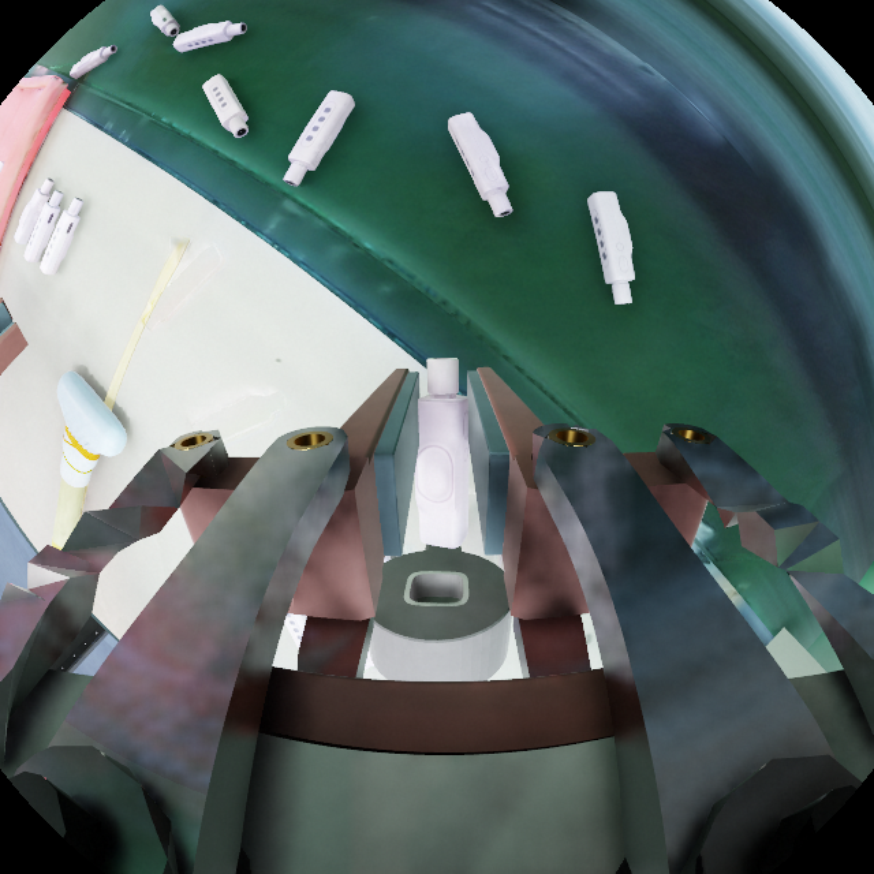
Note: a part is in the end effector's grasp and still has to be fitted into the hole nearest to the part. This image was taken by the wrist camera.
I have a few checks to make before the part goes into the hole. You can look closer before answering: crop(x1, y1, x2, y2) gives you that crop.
crop(260, 360, 560, 660)
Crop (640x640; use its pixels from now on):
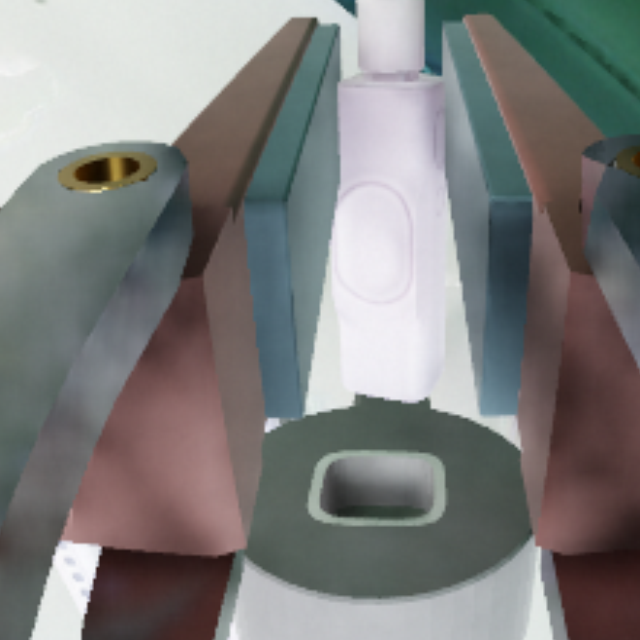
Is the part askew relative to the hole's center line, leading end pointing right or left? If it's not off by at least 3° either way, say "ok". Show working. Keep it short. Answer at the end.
Leading end at [394, 380]
50 mm back along its center line: [390, 46]
If it were straight, that would be at [387, 46]
The difference has a component of 2.3 px right
At about 7.48 px/mm, that's 2.3 / 7.48 = 0.3 mm
Its back end leans asin(0.3 / 50) = 0° that way
=> ok
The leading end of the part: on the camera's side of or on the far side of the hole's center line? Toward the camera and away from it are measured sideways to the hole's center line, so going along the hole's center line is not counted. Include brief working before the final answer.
Leading end at [394, 380], hole at [378, 486]
Gap along the axis ≈ 13.5 mm
Pushed straight in, it lands at [395, 452]
Its miss has a component of 33.3 px away from the camera
Scale that way ≈ 3.72 px/mm
Offset = 33.3 / 3.72 = 9.0 mm
=> far side
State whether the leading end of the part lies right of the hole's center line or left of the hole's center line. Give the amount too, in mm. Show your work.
Leading end at [394, 380], hole at [378, 486]
Gap along the axis ≈ 13.5 mm
Pushed straight in, it lands at [395, 452]
Its miss has a component of 17.8 px right
Scale that way ≈ 6.47 px/mm
Offset = 17.8 / 6.47 = 2.8 mm
=> 2.8 mm right
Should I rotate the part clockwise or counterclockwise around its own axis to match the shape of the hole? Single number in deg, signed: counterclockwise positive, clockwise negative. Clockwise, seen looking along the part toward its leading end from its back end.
18
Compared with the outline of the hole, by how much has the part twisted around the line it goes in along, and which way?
Clockwise, 18°.
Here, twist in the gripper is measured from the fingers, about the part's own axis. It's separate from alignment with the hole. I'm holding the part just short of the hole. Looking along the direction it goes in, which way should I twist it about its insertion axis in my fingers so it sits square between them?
Counterclockwise
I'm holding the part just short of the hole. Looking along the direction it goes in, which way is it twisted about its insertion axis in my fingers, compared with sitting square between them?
Clockwise
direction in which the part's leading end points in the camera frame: [0.02, 0.97, 0.25]
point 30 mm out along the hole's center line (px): [373, 306]
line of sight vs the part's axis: 60°
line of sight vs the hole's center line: 53°
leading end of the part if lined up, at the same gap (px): [375, 411]
